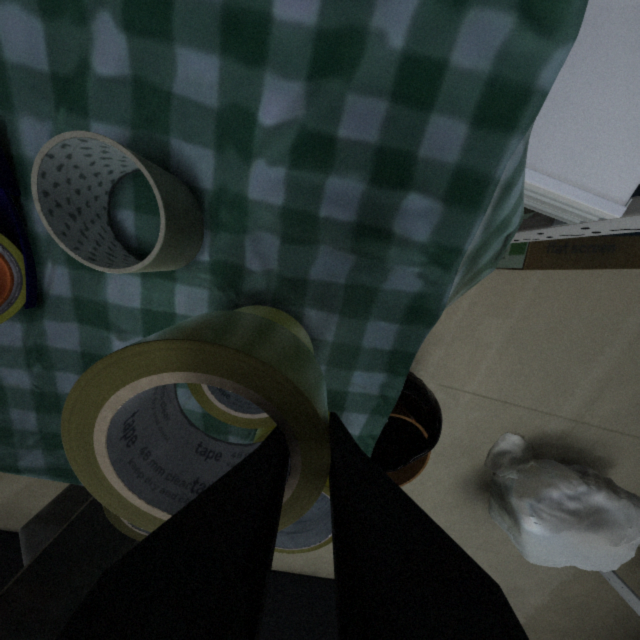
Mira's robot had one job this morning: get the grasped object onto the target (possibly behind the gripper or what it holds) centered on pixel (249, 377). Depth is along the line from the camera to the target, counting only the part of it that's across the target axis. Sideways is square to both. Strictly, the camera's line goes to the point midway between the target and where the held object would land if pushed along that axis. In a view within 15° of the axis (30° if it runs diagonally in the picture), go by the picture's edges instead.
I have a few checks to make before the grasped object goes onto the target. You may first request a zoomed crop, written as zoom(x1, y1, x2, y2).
zoom(90, 240, 360, 510)
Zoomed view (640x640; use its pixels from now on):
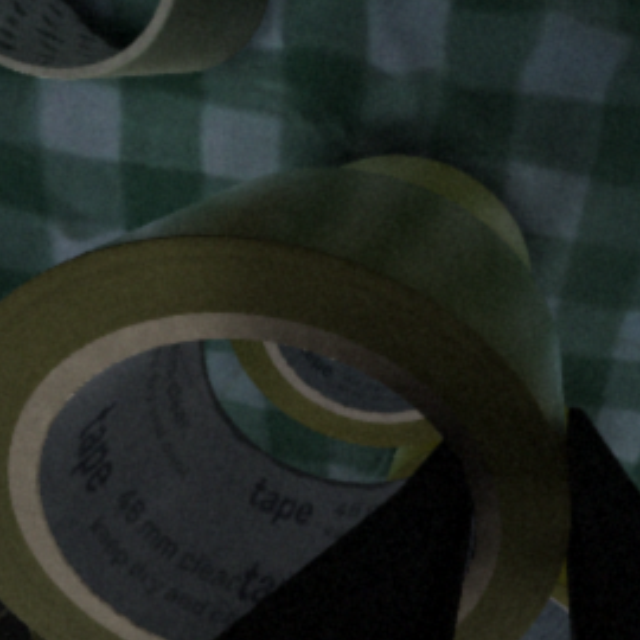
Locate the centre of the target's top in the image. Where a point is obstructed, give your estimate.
(377, 325)
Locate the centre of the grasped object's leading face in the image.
(353, 367)
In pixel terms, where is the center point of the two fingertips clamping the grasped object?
(522, 434)
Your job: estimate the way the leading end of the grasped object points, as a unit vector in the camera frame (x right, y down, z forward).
[-0.01, -0.28, 0.96]
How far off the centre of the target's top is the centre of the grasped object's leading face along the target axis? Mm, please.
45.1 mm
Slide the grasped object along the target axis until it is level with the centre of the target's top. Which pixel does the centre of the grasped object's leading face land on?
(401, 286)
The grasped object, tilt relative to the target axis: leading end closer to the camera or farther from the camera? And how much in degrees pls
0°
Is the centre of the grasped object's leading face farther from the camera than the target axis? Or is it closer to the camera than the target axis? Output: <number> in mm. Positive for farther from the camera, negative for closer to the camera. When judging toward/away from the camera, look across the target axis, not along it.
-18.7
